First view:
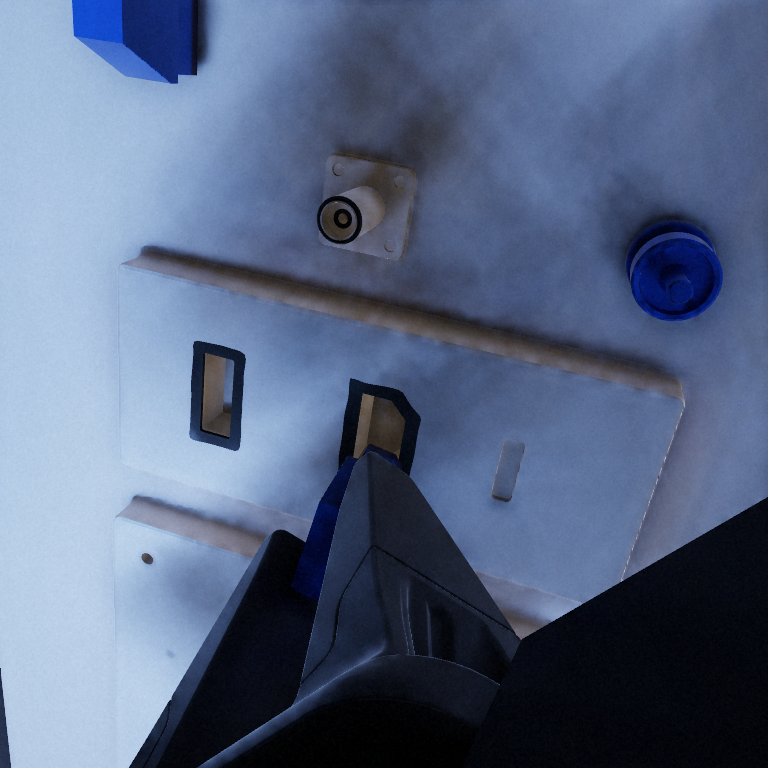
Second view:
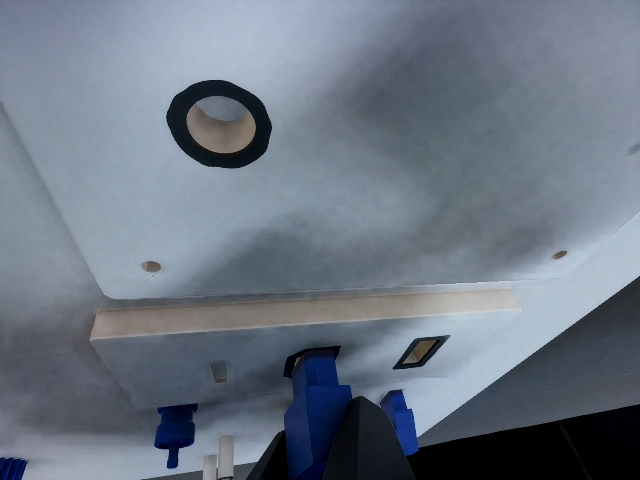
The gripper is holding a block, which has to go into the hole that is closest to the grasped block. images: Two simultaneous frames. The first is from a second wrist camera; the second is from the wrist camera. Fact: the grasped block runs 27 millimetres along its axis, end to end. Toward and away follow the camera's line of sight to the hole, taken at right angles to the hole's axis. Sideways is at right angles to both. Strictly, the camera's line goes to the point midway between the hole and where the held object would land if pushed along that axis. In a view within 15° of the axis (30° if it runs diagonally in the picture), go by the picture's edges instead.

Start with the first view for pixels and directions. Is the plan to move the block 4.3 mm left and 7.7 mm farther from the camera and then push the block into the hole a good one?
No. That move goes the wrong way. Shift the block 4.3 mm left and 7.7 mm closer to the camera. Then slide it straight in.
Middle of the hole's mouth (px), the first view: (378, 438)
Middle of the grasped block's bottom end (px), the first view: (375, 482)
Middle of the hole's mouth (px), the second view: (310, 364)
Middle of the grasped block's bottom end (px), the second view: (310, 363)
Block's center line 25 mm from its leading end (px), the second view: (323, 464)
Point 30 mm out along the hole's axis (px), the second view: (326, 479)
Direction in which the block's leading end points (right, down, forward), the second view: [-0.14, -0.73, 0.67]
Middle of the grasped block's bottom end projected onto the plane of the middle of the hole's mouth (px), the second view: (309, 353)
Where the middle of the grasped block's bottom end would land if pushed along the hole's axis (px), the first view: (379, 475)

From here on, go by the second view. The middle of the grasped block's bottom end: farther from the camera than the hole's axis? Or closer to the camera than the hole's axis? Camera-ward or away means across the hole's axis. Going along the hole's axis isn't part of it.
Closer

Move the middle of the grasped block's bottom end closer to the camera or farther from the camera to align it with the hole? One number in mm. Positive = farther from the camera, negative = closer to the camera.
+8.8
